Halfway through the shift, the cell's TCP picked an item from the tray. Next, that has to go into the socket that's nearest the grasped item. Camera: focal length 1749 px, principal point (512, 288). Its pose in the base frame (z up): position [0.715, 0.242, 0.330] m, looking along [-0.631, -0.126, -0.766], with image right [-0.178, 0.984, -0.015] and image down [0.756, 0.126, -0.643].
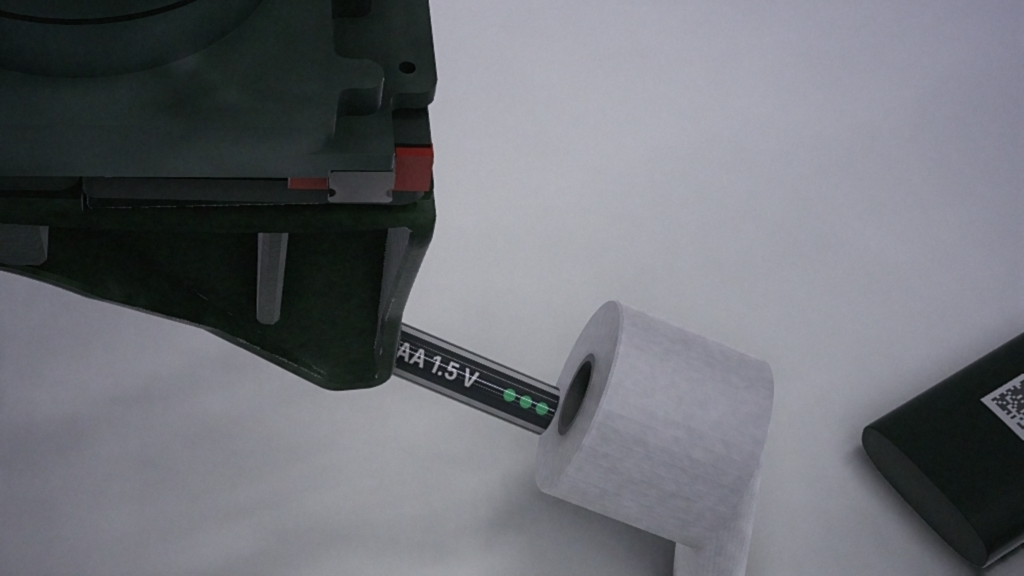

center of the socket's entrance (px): (576, 394)
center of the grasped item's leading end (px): (550, 412)
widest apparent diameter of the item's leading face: 52 px
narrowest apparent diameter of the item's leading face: 14 px
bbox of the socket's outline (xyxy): [561, 360, 591, 428]
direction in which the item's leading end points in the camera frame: [0.90, 0.39, 0.22]
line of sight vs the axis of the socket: 76°
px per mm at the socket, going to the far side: 1.2
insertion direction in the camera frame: [0.91, 0.36, 0.18]
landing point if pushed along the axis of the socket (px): (564, 417)
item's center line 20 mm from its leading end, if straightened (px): (457, 376)
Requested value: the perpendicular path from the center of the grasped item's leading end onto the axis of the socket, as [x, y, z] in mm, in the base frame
[-2.7, 1.9, 4.6]
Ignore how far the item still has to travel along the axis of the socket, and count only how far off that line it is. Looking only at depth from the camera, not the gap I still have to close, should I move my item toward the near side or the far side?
Toward the near side.
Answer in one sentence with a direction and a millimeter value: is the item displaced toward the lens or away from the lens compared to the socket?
It is displaced 2.3 mm away from the lens.
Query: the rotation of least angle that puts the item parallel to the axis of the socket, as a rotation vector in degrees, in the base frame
[3, 0, 0]
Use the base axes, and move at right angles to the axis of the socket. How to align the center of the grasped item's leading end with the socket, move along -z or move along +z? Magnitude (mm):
4.6 mm +z
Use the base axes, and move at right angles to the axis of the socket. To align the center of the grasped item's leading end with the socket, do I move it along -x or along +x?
-x
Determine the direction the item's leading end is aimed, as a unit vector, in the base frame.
[-0.01, 0.90, -0.43]
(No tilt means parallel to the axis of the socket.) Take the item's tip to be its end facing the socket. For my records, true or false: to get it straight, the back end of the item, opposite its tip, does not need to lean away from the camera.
False
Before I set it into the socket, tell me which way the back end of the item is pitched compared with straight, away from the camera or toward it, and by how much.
Toward the camera by 3°
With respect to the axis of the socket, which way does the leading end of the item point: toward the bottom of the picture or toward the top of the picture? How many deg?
1° down
